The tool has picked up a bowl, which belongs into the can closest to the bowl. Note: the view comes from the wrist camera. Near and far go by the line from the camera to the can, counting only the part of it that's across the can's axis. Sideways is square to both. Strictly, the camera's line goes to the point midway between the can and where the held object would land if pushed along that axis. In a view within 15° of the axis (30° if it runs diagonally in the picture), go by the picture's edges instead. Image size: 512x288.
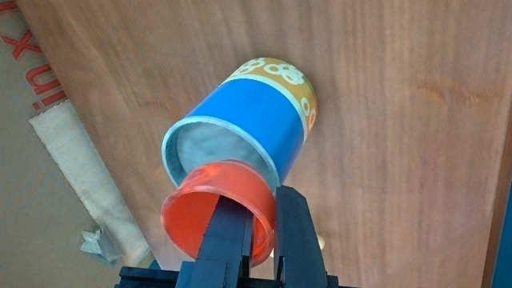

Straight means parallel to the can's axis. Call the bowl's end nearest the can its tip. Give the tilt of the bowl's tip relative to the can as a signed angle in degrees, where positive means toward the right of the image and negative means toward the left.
-7°
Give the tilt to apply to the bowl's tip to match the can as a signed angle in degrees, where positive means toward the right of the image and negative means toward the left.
+7°
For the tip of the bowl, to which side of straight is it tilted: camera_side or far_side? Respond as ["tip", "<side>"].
["tip", "far_side"]
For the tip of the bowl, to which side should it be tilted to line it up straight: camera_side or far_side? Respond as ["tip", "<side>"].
["tip", "camera_side"]
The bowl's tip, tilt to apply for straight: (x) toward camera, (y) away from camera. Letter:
x
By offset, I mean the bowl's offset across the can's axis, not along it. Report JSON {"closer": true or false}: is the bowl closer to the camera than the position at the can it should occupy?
{"closer": true}
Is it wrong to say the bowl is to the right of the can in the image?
No
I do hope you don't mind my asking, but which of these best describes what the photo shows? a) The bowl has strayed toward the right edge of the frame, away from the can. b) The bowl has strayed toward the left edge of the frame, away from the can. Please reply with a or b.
a
